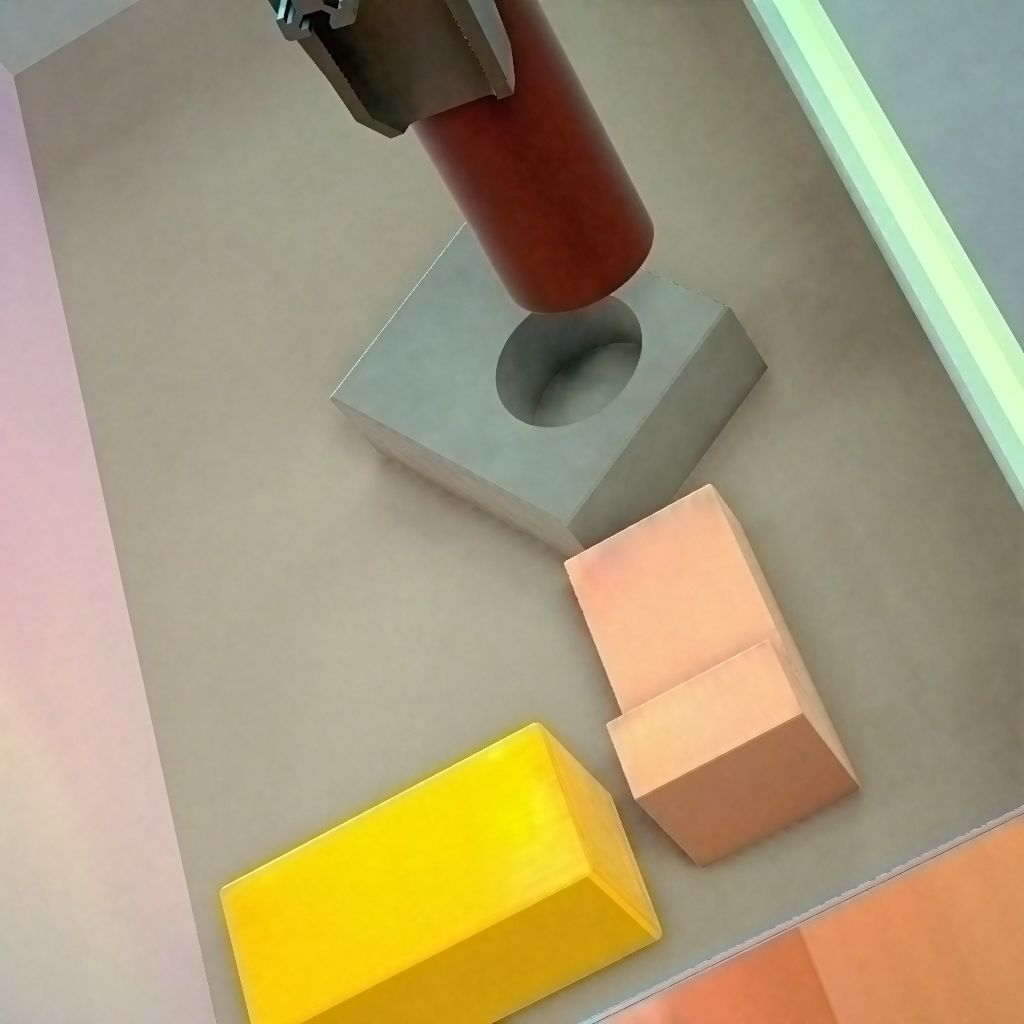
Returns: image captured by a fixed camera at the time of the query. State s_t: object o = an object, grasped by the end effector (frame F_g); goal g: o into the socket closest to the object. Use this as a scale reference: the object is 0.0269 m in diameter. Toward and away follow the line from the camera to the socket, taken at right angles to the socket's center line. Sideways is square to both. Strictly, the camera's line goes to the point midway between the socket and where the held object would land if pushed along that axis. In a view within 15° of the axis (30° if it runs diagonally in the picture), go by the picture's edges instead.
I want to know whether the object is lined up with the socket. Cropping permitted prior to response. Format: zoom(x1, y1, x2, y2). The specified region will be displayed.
zoom(300, 0, 880, 580)
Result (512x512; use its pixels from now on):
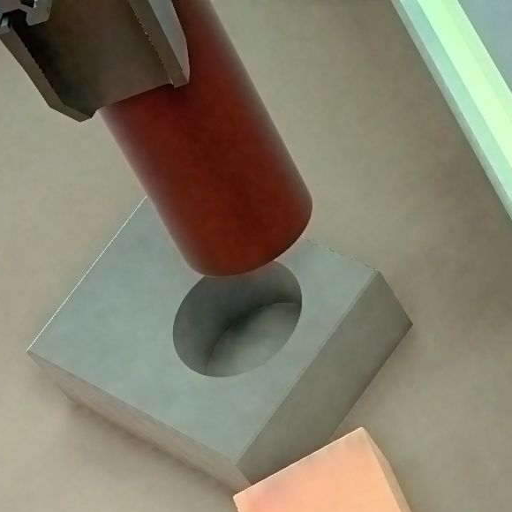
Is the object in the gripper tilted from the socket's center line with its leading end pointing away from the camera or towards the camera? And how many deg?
Towards, 12°
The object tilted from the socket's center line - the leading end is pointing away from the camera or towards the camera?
Towards
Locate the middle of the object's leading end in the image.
x=248, y=229
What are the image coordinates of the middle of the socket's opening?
x=236, y=316
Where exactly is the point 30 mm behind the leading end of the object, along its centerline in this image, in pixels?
x=181, y=107
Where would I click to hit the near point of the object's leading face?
x=274, y=261
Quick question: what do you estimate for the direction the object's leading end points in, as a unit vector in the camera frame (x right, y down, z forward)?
[0.42, 0.66, 0.63]
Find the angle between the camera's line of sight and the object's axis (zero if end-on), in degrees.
56°
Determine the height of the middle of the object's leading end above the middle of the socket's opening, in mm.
24.4 mm
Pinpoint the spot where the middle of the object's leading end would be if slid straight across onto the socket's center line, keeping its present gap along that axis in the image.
x=185, y=248
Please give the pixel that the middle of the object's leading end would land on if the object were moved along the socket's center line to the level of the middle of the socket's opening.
x=297, y=298
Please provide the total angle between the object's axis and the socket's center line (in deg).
13°
